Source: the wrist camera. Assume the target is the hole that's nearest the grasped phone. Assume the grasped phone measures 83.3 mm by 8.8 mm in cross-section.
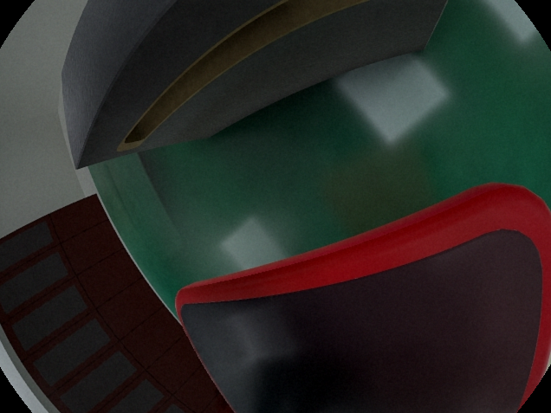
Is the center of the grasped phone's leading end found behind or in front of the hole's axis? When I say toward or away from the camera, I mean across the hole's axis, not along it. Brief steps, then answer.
Leading end at (274, 263), hole at (204, 72)
Gap along the axis ≈ 41.4 mm
Pushed straight in, it lands at (192, 38)
Its miss has a component of 35.7 px toward the viewer
Scale that way ≈ 2.41 px/mm
Offset = 35.7 / 2.41 = 14.8 mm
So: in front
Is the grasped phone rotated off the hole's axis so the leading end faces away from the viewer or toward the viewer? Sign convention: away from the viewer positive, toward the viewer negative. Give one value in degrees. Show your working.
If it were straight, the grasped phone would be seen about 115° from end-on
It's seen about 97° from end-on
Its back end leans 115 - 97 = 18° toward the viewer, so its leading end points away from the viewer
So: 18
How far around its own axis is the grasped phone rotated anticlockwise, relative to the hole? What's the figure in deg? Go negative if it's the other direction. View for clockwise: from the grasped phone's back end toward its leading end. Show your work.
Across its leading end, its midline runs from (182, 286) to (505, 172)
Matched to the hole, that would run from (178, 287) to (502, 172)
So it's rolled about 2° anticlockwise
So: 2
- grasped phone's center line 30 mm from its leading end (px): (329, 390)
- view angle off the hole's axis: 62 degrees
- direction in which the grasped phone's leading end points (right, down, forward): [-0.37, -0.92, 0.12]
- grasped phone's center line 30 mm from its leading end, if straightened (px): (317, 363)
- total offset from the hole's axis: 14.8 mm
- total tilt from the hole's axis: 19 degrees
